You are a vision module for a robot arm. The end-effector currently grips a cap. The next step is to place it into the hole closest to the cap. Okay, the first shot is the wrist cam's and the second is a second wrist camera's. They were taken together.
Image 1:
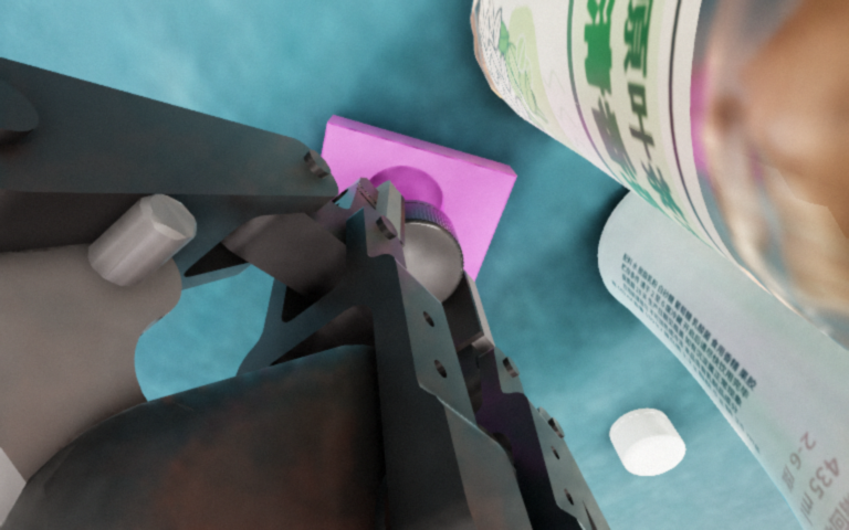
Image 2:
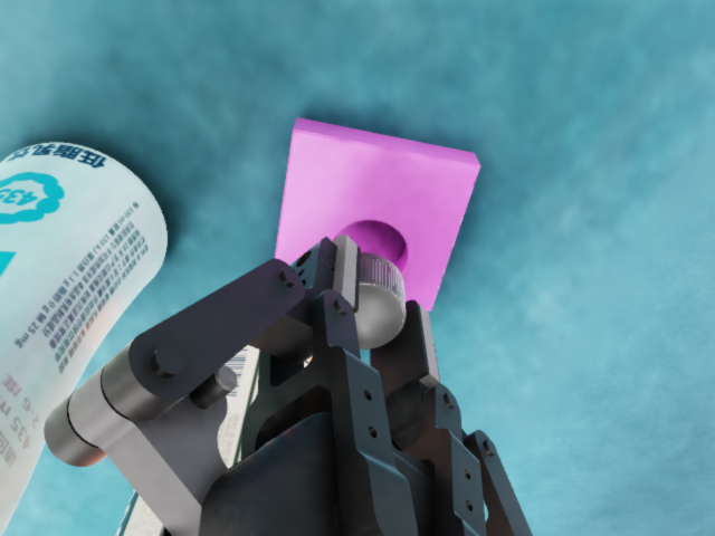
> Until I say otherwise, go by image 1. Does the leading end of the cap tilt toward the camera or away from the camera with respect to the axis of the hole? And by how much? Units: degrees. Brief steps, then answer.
Leading end at (410, 244)
10 mm back along its center line: (411, 258)
If it were straight, that would be at (410, 259)
The difference has a component of 1.1 px toward the camera
At about 2.98 px/mm, that's 1.1 / 2.98 = 0.4 mm
Its back end leans asin(0.4 / 10) = 2° that way, so its leading end points away from the camera
Answer: Away, 2 degrees
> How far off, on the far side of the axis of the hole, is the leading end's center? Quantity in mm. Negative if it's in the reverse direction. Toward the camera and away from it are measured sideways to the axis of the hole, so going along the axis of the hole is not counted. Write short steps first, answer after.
Image 1: leading end at (410, 244), hole at (402, 207)
Image 2: leading end at (362, 287), hole at (368, 254)
Let g be the gap along the axis, d the offset away from image 1's camera, and s the offset to the right in image 1
s ≈ 2.5 mm
In image 1 it looks 11.6 mm out along the axis: 0.36 g + 0.93 d - 0.02 s = 11.6
In image 2 it looks 11.4 mm out along the axis: 0.51 g - 0.86 d + 0.04 s = 11.4
Solving: g = 26.2 mm, d = 2.4 mm
Answer: 2.4
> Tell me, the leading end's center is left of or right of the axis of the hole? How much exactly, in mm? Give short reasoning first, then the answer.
Leading end at (410, 244), hole at (402, 207)
Gap along the axis ≈ 26.1 mm
Pushed straight in, it lands at (409, 213)
Its miss has a component of 6.9 px right
Scale that way ≈ 2.72 px/mm
Offset = 6.9 / 2.72 = 2.5 mm
Answer: Right, 2.5 mm
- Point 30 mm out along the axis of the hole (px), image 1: (402, 243)
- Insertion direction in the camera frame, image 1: [-0.04, -0.48, 0.88]
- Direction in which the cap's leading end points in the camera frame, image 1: [-0.07, -0.45, 0.89]
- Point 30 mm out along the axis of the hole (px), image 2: (369, 298)
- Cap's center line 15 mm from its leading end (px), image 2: (360, 314)
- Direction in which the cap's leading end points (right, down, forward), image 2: [0.03, -0.57, 0.82]
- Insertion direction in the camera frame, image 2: [0.01, -0.53, 0.85]
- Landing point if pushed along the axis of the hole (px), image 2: (362, 249)
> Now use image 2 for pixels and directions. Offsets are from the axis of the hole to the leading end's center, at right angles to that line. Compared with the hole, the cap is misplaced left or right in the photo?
Left
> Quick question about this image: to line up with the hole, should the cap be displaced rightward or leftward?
It should be displaced rightward.
